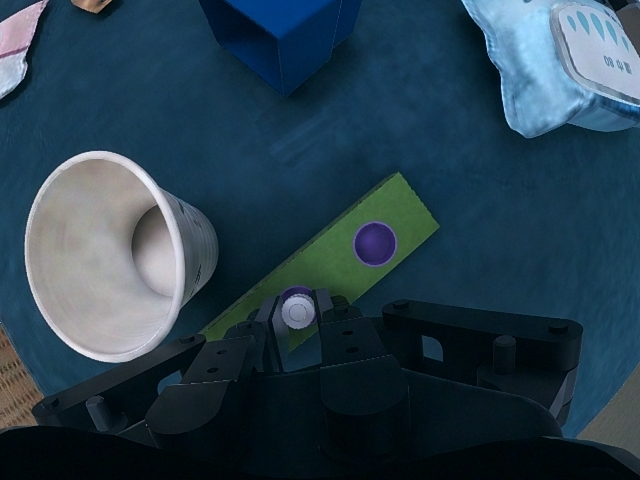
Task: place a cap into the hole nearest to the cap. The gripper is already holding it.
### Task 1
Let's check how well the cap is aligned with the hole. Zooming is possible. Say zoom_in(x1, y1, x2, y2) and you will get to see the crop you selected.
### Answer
zoom_in(240, 270, 340, 370)
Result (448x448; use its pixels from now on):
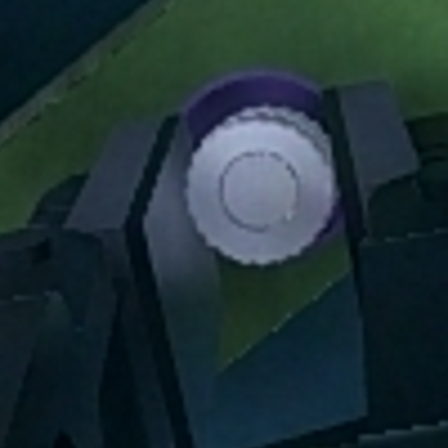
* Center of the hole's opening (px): [262, 168]
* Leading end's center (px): [270, 175]
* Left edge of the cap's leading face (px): [199, 174]
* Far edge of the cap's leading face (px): [269, 245]
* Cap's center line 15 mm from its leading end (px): [260, 188]
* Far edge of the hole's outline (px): [262, 257]
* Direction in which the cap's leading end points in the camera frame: [0.00, 0.14, 0.99]
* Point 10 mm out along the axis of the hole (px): [262, 194]
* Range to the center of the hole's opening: 15.1 cm
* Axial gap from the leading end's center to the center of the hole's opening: 2 mm
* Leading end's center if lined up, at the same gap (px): [262, 173]
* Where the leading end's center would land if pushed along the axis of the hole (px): [270, 170]

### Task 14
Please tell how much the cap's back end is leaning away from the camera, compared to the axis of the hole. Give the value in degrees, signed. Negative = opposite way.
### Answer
-10.8

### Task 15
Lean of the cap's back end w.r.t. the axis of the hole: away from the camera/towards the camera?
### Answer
Towards

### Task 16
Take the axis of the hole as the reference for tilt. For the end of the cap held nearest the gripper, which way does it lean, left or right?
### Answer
left

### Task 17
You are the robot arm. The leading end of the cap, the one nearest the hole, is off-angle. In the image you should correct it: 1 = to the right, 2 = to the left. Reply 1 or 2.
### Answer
2
